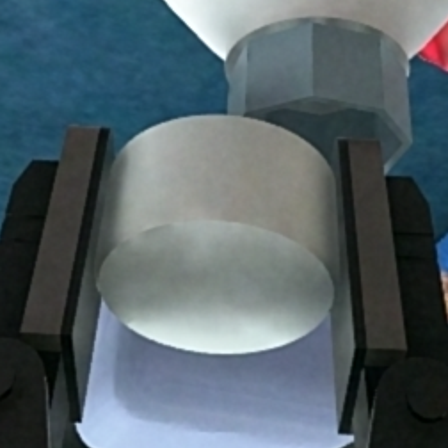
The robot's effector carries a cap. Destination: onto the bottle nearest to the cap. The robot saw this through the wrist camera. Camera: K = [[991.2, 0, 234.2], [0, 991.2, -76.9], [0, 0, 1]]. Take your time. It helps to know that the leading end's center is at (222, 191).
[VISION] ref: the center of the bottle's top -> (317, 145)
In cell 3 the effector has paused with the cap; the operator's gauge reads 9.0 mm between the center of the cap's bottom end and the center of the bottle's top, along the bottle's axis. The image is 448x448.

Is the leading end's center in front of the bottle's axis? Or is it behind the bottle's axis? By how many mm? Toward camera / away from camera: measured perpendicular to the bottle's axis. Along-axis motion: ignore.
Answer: in front, 0.9 mm

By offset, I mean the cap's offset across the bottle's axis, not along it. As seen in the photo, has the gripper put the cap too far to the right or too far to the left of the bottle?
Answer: It has put it too far to the left.
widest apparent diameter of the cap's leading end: 228 px
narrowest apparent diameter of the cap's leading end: 141 px
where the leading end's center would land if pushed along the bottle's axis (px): (225, 140)
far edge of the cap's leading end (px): (224, 257)

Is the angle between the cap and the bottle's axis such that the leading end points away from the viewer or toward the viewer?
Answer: away
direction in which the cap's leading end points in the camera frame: [0.05, -0.61, 0.79]
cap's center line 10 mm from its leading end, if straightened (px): (219, 252)
